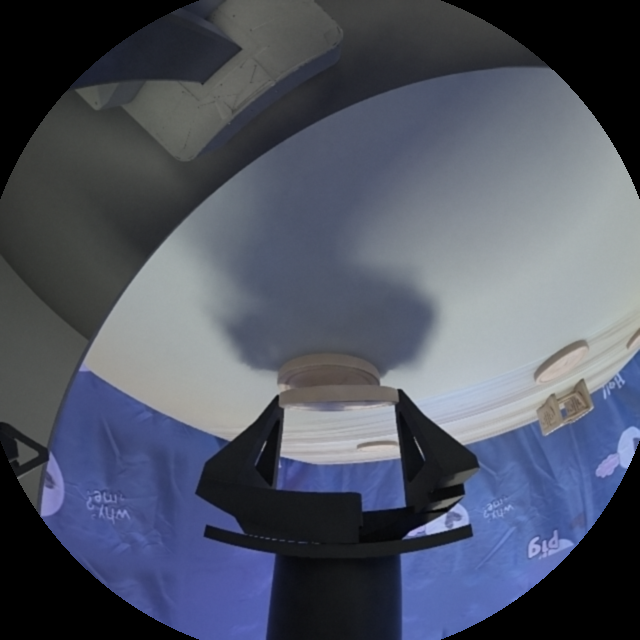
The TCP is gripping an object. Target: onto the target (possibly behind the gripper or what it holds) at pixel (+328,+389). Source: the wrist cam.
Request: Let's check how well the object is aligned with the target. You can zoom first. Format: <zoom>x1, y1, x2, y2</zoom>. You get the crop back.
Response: <zoom>240, 260, 470, 490</zoom>
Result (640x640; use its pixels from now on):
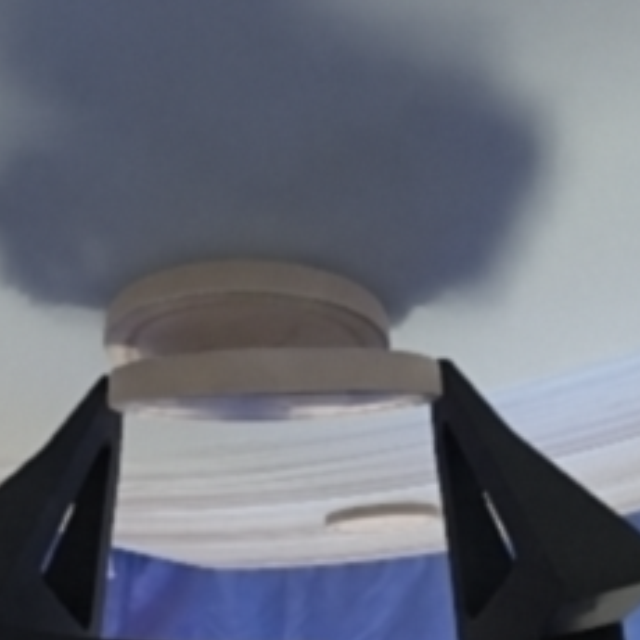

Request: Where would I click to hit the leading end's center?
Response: x=274, y=375

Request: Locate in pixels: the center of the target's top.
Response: x=246, y=361

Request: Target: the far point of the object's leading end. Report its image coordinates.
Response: x=269, y=392

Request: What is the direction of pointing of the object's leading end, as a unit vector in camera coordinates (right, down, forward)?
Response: [0.00, -0.90, 0.44]

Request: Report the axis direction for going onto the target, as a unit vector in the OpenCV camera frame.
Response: [0.04, -0.76, 0.65]

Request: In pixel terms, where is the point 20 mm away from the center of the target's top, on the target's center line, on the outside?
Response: x=244, y=430

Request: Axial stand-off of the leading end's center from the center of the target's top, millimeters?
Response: 11.7 mm

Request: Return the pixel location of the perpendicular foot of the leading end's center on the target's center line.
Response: x=245, y=400

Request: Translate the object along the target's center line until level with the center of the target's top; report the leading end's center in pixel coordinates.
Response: x=274, y=332

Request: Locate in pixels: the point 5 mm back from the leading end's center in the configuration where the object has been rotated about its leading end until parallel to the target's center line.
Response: x=274, y=394

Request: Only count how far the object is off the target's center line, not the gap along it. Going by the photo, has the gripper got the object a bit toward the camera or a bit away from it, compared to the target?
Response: A bit toward the camera, 18.2 mm.

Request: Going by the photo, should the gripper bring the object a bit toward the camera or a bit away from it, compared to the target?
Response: A bit away from the camera, 18.2 mm.

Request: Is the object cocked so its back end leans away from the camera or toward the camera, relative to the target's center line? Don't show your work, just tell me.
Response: away

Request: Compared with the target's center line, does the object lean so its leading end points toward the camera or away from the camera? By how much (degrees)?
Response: toward, 15°

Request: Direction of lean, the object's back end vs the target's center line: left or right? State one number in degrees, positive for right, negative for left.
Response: 2

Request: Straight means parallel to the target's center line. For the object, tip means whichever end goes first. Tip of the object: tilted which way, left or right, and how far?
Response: 2° to the left

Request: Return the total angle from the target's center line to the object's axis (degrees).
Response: 15°
